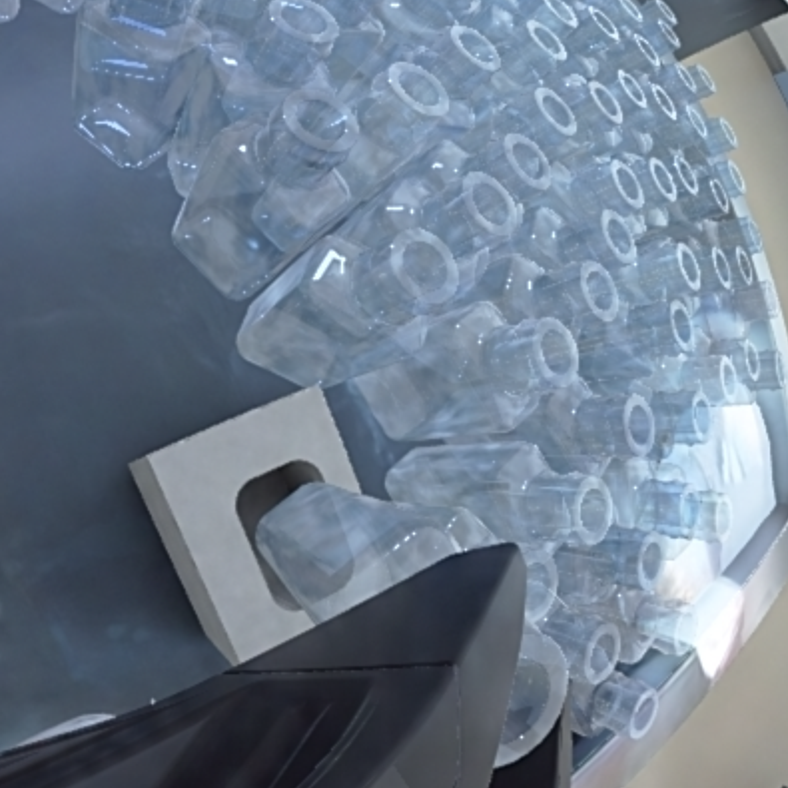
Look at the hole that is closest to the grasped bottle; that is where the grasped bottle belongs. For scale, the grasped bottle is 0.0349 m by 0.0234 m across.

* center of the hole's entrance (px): [297, 536]
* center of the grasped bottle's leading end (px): [321, 554]
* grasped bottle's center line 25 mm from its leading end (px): [355, 581]
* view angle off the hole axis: 23°
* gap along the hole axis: 5.2 mm
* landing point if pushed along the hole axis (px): [312, 552]
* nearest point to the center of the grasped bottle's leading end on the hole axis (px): [305, 538]
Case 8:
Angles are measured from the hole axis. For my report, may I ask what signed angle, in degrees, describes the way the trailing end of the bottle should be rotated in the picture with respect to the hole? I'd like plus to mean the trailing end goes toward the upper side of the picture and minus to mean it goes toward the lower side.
+7°
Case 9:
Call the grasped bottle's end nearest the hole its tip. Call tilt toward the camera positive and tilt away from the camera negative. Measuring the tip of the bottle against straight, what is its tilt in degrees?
-6°
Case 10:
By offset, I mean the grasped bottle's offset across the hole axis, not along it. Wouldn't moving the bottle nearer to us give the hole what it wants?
Yes
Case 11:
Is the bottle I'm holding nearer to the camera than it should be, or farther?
It's farther than it should be.
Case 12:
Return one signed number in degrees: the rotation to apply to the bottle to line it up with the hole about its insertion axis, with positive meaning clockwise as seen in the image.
15
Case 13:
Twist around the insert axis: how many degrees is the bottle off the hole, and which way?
15°, counterclockwise
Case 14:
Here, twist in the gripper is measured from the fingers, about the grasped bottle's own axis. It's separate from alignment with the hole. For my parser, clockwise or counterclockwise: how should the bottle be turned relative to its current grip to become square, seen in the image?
clockwise
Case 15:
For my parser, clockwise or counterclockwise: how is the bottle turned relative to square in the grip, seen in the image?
counterclockwise
